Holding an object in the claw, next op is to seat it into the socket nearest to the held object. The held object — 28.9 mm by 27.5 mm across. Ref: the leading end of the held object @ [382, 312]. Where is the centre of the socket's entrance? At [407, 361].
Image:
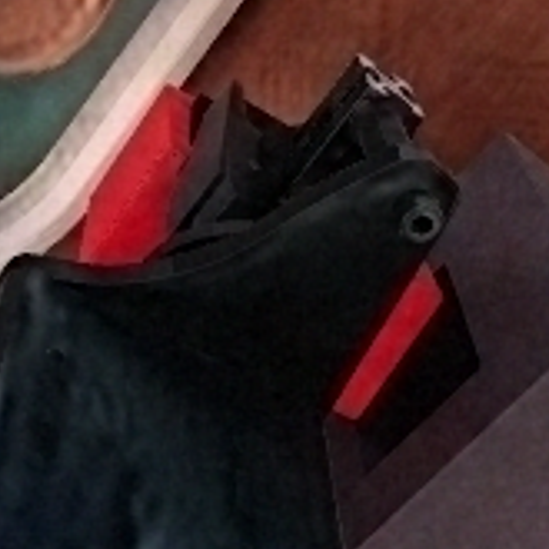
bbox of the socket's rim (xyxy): [347, 262, 481, 477]
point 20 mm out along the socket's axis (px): [330, 302]
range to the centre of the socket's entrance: 18.5 cm
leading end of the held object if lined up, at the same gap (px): [385, 345]
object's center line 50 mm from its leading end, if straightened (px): [189, 164]
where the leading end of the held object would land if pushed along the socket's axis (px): [403, 328]

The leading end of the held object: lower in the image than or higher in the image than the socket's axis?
higher

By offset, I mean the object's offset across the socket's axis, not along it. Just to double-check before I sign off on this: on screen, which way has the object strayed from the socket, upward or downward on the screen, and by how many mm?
Upward, 4.4 mm

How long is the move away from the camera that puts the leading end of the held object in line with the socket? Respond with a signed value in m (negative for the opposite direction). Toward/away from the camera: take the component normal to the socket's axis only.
-0.0070

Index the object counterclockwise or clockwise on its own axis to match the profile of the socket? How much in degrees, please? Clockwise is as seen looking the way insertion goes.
clockwise, 6°

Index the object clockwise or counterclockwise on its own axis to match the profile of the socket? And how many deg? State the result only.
clockwise, 6°

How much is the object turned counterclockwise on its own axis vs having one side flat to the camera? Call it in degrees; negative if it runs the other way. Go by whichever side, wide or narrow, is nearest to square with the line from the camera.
-25

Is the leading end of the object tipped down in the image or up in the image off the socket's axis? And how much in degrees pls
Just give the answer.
up, 8°

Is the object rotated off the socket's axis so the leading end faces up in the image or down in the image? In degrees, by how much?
up, 8°
